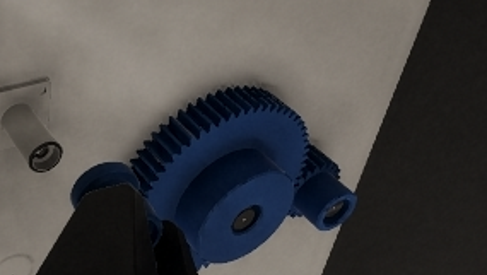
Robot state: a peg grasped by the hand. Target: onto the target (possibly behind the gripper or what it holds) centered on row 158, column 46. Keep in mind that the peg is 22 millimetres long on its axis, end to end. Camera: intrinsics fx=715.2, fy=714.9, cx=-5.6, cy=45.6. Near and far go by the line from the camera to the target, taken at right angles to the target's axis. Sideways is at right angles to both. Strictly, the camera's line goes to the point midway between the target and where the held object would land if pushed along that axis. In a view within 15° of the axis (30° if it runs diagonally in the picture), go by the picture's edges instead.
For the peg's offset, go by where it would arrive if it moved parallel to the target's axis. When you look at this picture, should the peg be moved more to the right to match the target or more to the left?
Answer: left

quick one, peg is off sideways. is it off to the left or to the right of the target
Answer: to the right

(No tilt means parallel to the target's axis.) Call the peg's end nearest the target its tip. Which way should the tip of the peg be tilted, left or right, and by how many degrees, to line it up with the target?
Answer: Left, 7 degrees

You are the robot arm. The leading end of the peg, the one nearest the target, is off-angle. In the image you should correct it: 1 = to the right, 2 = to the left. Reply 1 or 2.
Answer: 2
